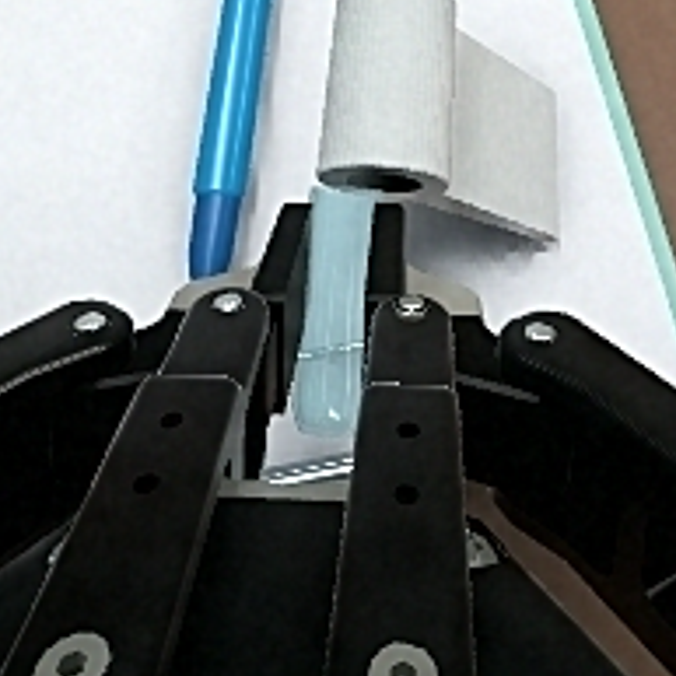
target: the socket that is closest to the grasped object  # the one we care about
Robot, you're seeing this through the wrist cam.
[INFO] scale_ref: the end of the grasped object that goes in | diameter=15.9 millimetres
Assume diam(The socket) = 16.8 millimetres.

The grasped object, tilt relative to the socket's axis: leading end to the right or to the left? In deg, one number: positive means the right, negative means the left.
-1.5

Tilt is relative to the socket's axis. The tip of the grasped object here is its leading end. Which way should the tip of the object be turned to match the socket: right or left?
Right

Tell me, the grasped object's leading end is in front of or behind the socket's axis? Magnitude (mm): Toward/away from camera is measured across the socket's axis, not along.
Unclear from this view: somewhere between 11.0 mm in front and 3.0 mm behind. I'd look again from closer, or from another side.

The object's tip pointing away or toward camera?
toward

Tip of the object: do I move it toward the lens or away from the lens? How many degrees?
Away from the lens, 8.2°

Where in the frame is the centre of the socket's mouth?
(382,183)

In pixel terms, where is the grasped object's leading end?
(347,190)

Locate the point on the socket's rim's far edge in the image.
(381,192)

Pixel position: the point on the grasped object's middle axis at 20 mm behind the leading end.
(340,291)

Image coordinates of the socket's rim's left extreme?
(343,180)

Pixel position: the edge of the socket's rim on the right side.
(422,186)

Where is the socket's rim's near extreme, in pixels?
(384,173)

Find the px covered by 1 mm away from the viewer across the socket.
1.1

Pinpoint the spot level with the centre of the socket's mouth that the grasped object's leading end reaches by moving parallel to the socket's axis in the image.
(348,180)

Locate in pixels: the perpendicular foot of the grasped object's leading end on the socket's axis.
(382,193)

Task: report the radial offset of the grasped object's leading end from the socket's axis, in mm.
7.3
